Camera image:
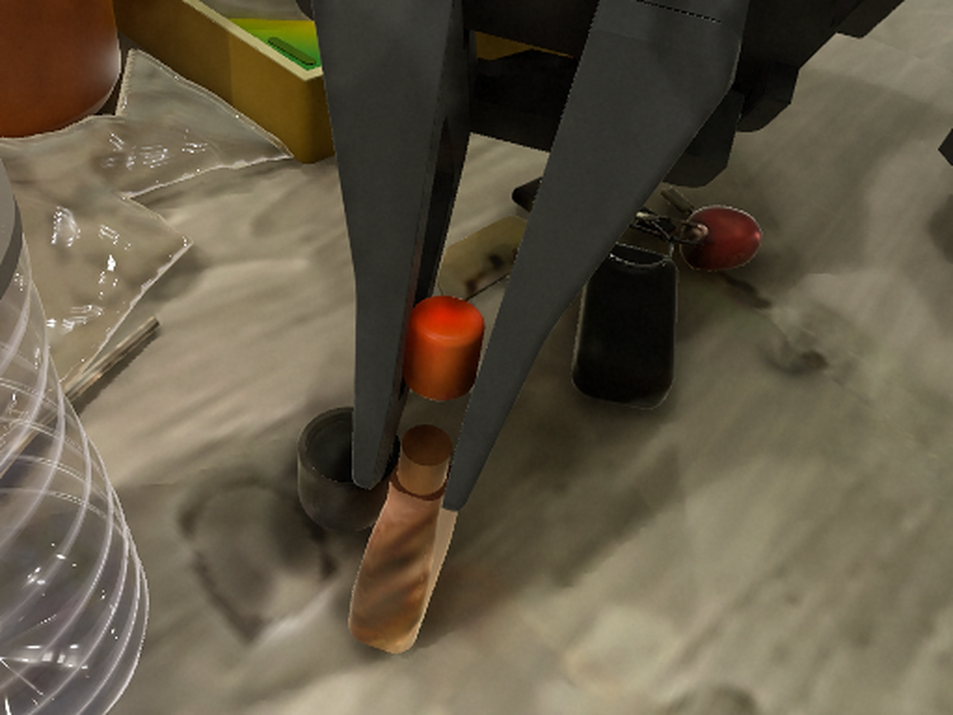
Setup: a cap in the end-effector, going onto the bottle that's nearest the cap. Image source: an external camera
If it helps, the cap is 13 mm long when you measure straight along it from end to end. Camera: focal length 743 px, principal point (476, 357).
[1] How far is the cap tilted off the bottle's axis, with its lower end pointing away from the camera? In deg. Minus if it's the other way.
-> -4

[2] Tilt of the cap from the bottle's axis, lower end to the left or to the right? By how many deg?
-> right, 1 deg

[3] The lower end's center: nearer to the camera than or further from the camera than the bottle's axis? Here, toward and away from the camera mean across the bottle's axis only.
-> further

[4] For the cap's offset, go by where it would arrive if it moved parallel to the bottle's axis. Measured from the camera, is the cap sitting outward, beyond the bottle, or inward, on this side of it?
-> Outward

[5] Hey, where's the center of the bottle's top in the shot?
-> (427, 444)

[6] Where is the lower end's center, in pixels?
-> (438, 376)

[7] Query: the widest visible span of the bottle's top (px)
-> 51 px

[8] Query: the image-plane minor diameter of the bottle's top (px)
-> 41 px

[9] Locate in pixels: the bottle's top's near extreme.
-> (423, 465)

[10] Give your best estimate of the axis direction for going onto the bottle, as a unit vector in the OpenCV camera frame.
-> [-0.16, 0.67, 0.72]

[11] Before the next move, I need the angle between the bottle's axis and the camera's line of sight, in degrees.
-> 37 deg

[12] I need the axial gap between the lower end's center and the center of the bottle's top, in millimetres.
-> 16 mm

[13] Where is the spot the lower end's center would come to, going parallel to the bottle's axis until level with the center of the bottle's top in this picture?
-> (427, 434)

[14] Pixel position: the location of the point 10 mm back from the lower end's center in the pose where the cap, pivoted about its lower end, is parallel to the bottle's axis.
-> (446, 335)
